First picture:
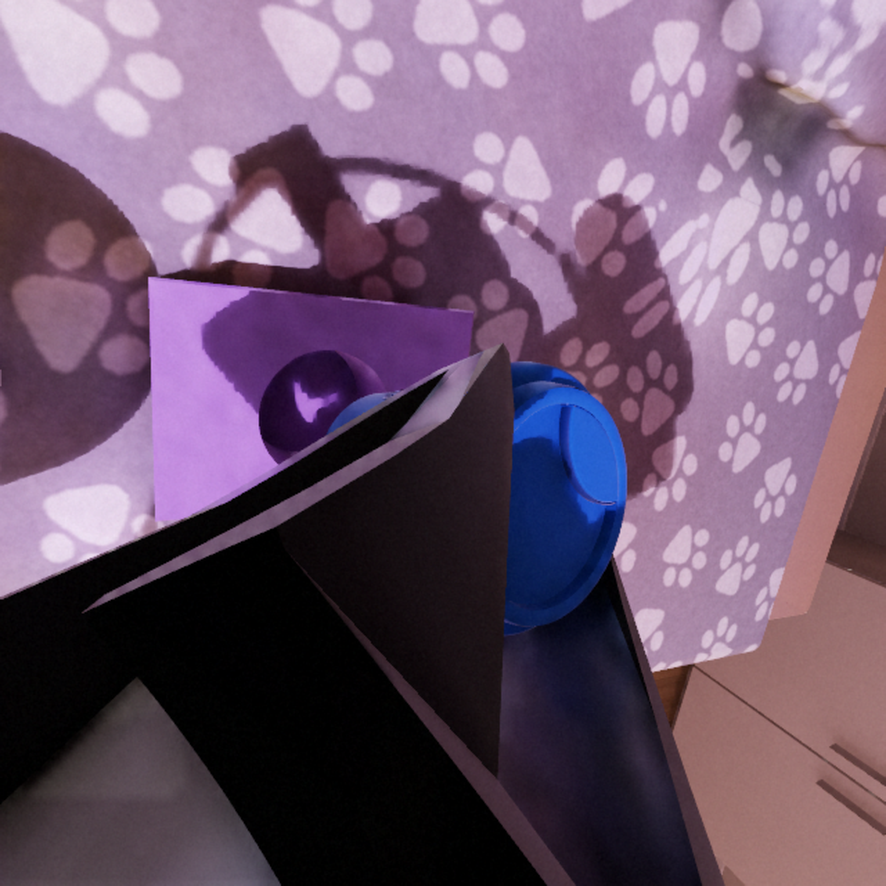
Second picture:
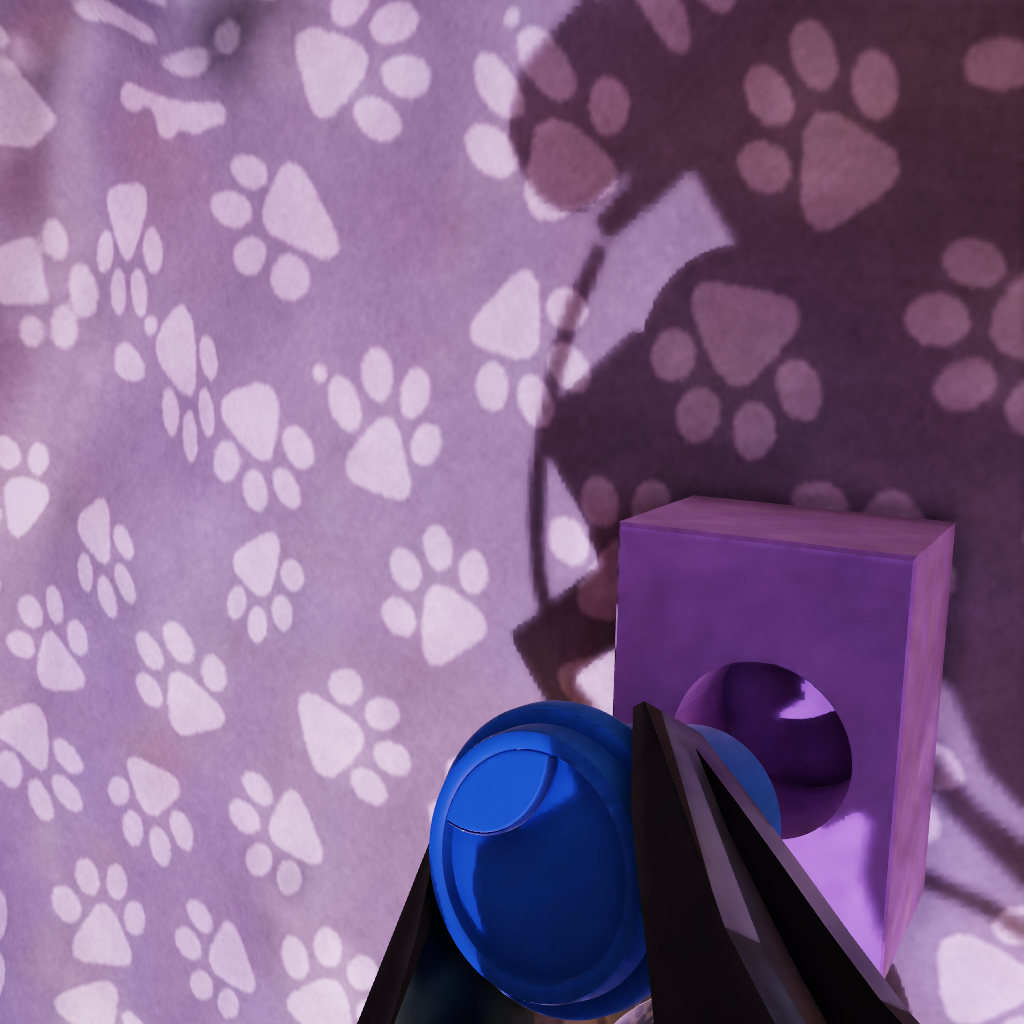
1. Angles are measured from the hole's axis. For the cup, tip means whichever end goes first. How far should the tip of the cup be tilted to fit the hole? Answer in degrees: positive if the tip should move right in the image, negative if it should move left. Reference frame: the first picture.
+12°

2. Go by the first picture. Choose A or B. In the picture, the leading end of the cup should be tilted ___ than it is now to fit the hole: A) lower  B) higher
B

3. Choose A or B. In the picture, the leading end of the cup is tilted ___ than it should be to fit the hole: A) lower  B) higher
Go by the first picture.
A

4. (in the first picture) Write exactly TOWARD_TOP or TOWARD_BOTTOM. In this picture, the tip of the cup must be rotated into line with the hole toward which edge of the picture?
TOWARD_TOP

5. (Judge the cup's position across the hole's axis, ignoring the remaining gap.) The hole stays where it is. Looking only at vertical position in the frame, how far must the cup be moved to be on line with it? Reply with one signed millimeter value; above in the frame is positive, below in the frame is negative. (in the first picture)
+1.7 mm

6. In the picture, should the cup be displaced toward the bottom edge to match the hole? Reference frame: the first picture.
No

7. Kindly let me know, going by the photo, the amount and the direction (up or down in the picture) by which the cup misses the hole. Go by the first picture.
Down, 1.7 mm

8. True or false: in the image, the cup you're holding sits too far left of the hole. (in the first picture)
False
